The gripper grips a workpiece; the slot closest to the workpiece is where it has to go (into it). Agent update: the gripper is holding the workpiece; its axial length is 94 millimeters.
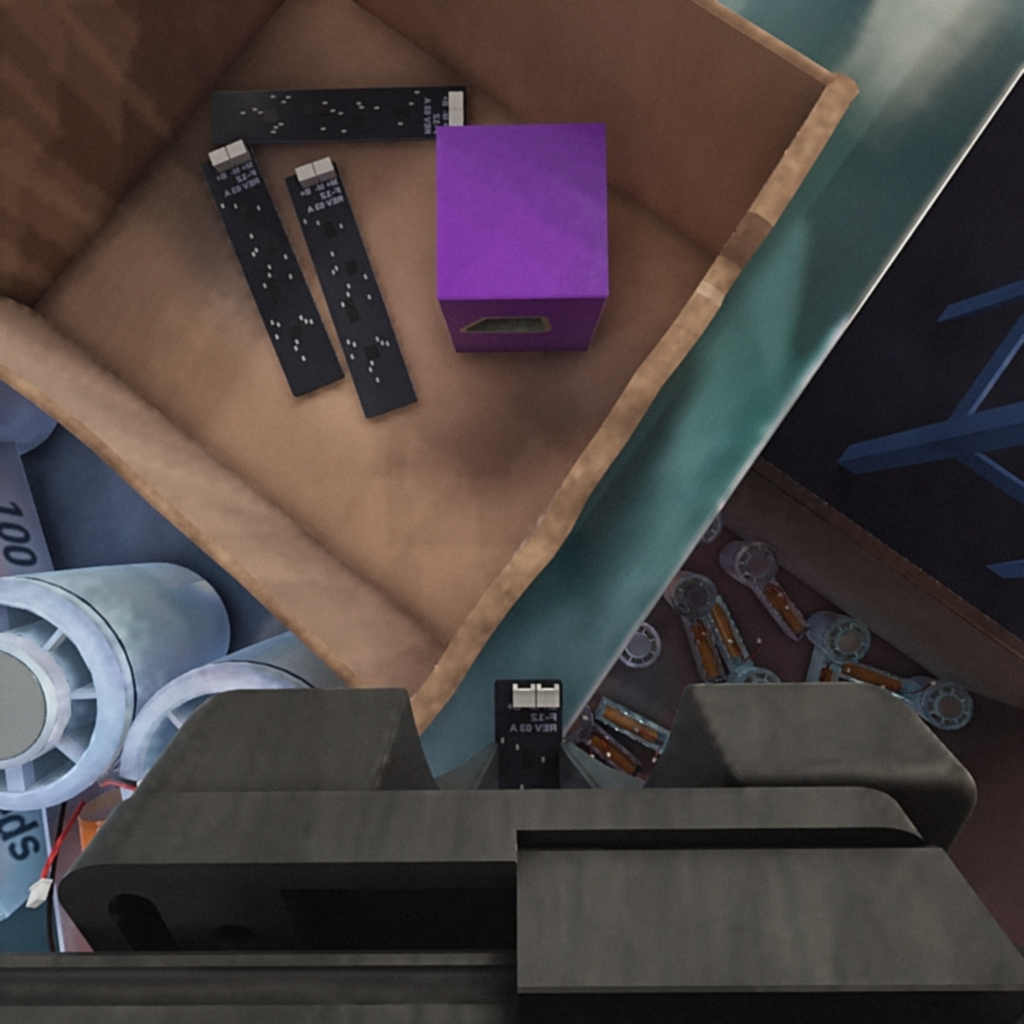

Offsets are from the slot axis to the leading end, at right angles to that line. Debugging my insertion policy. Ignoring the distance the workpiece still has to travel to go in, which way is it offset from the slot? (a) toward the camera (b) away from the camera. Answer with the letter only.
a
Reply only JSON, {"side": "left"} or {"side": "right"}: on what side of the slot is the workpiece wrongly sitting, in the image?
{"side": "right"}
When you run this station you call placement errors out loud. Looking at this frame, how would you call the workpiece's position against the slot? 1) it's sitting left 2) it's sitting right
2
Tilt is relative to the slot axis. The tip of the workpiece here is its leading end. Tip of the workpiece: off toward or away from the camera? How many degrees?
Toward, 10°
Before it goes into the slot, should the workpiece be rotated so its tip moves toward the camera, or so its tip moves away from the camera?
It should be rotated so its tip moves away from the camera.
